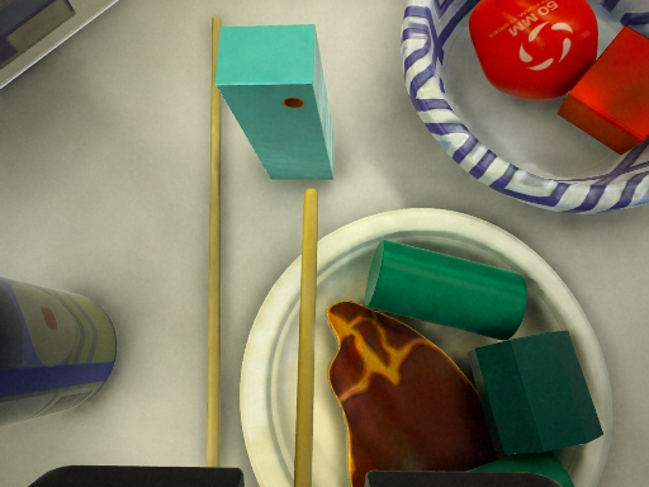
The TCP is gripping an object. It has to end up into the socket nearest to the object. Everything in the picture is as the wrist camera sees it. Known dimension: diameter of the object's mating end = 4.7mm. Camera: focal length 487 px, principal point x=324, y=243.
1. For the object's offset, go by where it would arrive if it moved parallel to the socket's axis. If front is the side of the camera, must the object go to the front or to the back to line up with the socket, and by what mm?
To the front, 2.1 mm.
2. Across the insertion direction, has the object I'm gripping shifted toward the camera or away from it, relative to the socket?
It has shifted away from the camera.
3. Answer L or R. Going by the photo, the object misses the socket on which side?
R
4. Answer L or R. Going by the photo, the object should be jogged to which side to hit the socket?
L
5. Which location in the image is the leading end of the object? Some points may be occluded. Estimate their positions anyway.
x=311, y=190
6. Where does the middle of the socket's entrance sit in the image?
x=293, y=102
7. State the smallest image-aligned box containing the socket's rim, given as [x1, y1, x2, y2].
[284, 98, 302, 107]
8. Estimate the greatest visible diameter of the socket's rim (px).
18
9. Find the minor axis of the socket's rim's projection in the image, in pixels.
9
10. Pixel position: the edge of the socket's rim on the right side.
x=302, y=103
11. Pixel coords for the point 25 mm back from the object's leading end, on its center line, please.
x=309, y=267
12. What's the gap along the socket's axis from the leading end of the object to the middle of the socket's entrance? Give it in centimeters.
2.89 cm
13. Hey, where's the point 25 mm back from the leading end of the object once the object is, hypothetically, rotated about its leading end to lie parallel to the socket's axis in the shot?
x=308, y=267
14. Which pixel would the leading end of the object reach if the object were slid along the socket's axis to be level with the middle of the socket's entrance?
x=314, y=107
